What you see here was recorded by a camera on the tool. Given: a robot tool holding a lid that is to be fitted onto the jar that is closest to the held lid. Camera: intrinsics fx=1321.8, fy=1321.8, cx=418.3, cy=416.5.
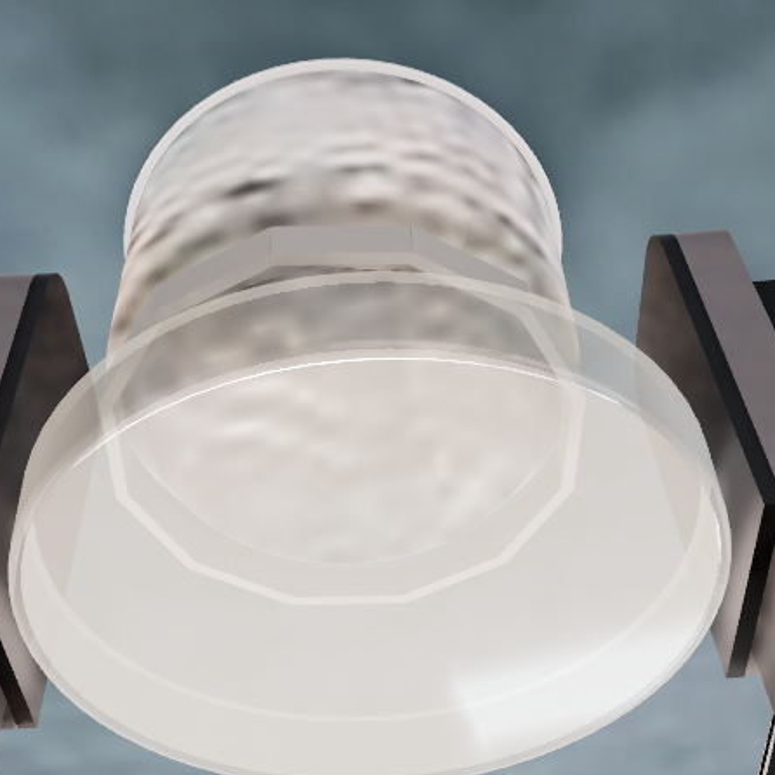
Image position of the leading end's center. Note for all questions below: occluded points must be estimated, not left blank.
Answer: (372, 537)

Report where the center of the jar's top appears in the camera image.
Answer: (345, 448)

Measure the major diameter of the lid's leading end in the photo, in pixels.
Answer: 690 px

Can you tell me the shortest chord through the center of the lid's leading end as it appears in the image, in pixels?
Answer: 448 px

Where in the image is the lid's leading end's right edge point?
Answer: (707, 526)

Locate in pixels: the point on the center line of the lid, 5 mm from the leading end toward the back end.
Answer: (374, 583)

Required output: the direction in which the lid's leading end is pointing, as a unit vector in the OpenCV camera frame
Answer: [-0.06, -0.71, 0.70]

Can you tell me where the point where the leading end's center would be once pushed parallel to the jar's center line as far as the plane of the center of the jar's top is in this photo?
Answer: (367, 349)

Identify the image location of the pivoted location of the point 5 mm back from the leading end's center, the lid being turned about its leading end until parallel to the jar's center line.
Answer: (373, 581)

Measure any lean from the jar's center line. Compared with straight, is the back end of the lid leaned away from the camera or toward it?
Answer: Away from the camera

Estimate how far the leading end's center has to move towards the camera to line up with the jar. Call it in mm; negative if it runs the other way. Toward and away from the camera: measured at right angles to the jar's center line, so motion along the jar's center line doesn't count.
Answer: -13.6

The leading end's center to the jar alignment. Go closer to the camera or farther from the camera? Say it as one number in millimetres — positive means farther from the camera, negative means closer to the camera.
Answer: +13.6

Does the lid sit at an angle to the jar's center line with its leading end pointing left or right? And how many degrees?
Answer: Left, 1.3°
